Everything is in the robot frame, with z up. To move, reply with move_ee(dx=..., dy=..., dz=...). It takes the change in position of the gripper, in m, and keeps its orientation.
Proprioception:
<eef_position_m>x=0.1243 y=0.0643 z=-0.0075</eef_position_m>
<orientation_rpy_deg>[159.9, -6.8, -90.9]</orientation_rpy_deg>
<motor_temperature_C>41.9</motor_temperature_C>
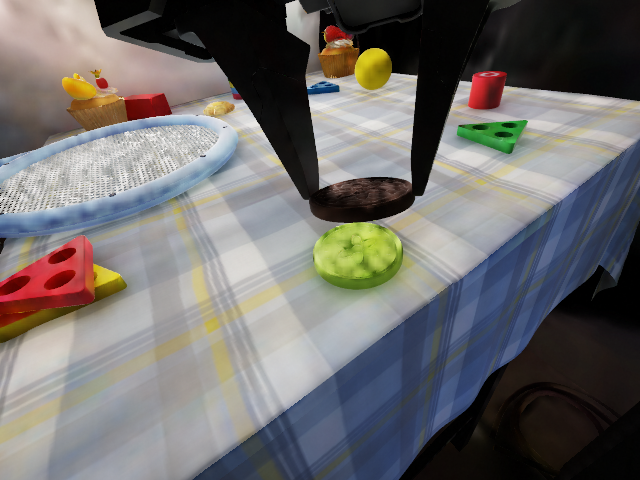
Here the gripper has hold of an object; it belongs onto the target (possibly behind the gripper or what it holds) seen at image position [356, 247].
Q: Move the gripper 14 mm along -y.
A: move_ee(dx=0.0000, dy=-0.0140, dz=0.0000)
